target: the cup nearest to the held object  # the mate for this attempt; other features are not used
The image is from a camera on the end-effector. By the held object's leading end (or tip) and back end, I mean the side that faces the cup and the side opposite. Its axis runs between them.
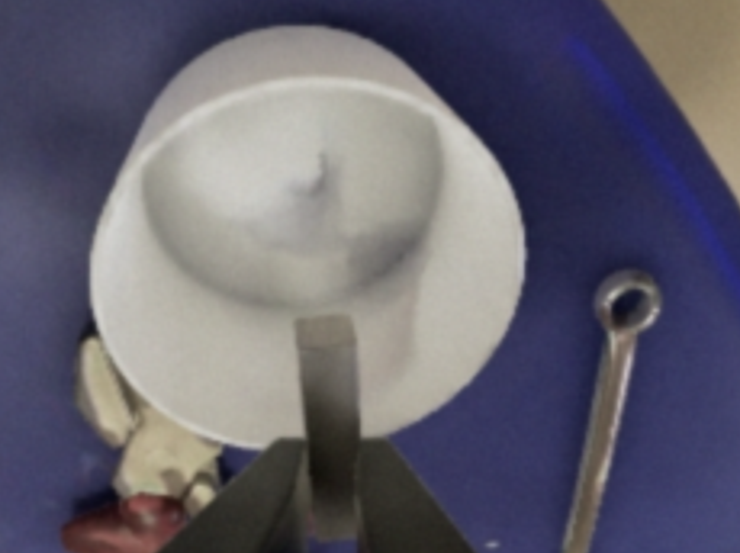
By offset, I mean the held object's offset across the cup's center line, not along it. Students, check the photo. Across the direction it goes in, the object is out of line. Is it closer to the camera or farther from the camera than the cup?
Farther

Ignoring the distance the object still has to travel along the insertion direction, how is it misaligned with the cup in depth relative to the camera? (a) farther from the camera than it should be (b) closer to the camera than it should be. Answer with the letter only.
a
